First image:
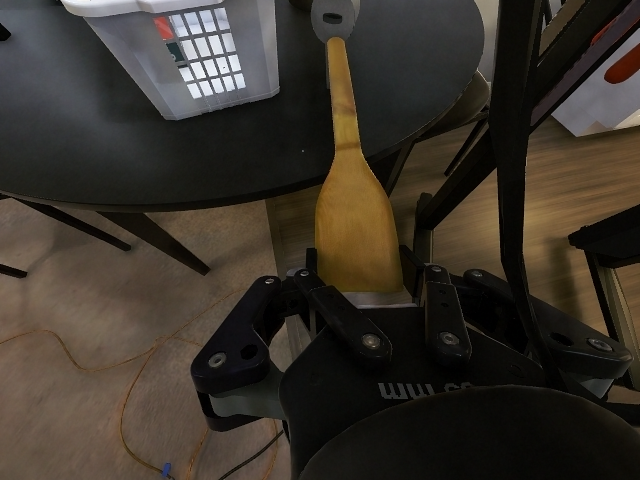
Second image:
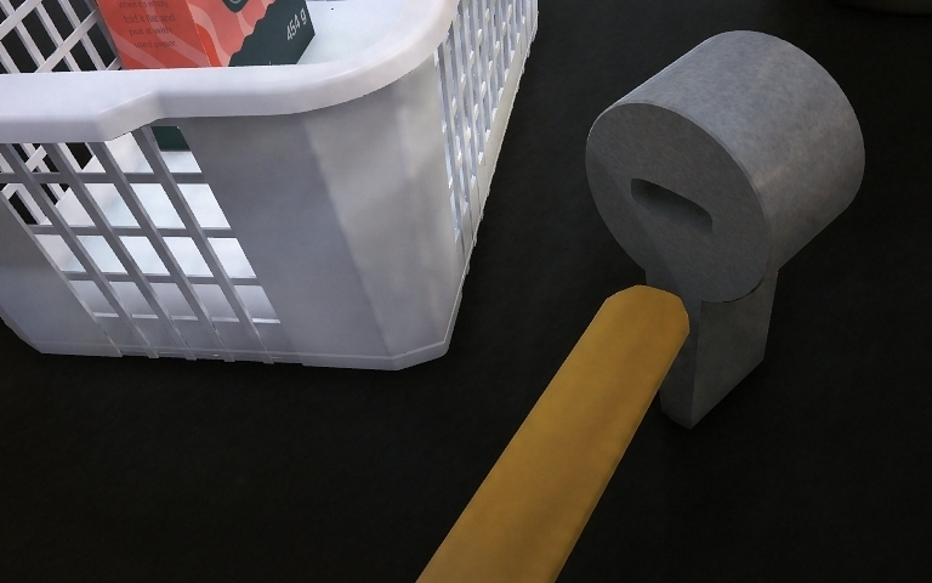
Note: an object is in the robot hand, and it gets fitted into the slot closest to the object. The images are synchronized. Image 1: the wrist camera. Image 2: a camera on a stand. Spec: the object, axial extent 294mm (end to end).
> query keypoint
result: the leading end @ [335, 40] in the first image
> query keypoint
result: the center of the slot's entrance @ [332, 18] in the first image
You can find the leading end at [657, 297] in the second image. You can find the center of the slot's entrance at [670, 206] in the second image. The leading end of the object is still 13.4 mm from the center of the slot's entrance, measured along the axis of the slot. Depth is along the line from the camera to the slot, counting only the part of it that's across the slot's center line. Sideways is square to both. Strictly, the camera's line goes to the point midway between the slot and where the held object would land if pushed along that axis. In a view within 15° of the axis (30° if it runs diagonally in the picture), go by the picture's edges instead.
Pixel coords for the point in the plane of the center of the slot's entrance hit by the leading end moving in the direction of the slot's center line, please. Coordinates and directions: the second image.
[695, 265]
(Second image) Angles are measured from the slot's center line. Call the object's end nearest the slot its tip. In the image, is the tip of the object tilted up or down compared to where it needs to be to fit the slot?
up
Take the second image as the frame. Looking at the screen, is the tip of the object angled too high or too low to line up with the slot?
Too high
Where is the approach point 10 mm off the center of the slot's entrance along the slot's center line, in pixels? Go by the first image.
[330, 22]
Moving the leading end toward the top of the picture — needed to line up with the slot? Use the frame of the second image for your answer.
Yes
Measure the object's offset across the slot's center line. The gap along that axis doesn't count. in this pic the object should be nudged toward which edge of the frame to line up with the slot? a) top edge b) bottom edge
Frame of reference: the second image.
a
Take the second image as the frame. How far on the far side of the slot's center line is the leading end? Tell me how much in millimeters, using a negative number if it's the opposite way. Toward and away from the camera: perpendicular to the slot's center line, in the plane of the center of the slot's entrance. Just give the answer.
7
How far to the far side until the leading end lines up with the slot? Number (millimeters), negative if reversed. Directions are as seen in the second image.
-7
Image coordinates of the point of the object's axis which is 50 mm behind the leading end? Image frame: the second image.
[552, 474]
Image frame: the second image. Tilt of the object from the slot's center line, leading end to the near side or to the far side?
Far side
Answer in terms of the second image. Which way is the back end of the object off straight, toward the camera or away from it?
Toward the camera, by 7°.
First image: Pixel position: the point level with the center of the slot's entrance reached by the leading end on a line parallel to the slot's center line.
[337, 34]
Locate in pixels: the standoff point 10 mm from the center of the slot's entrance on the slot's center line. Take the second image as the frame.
[640, 230]
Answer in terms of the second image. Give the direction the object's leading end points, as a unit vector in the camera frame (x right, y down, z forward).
[0.52, -0.68, 0.51]
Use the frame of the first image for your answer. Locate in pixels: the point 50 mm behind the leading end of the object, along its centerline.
[338, 66]
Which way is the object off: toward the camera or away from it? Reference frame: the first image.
Away from the camera, 9 mm.
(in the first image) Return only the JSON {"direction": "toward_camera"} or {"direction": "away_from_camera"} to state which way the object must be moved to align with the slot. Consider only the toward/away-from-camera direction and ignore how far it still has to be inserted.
{"direction": "toward_camera"}
